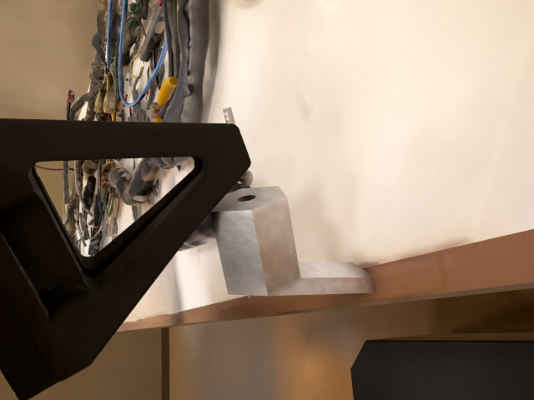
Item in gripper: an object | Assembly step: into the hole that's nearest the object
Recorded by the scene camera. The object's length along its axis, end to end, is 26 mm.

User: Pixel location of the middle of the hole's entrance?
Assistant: (246, 198)
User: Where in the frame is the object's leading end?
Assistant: (246, 185)
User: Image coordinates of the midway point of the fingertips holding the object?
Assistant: (240, 144)
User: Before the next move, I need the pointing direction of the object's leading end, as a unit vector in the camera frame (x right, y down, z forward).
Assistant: [0.23, 0.95, 0.20]
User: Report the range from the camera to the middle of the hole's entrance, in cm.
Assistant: 15.2 cm
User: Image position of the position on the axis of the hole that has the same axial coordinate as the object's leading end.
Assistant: (244, 186)
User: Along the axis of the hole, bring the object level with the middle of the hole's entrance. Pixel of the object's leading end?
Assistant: (248, 197)
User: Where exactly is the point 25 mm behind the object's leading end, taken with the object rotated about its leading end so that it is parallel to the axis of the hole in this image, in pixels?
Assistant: (232, 110)
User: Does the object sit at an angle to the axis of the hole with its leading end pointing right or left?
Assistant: Right
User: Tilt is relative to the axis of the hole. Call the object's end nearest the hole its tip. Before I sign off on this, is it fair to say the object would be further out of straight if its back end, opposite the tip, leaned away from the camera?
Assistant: Yes
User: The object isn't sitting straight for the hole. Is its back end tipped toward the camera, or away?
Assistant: Away
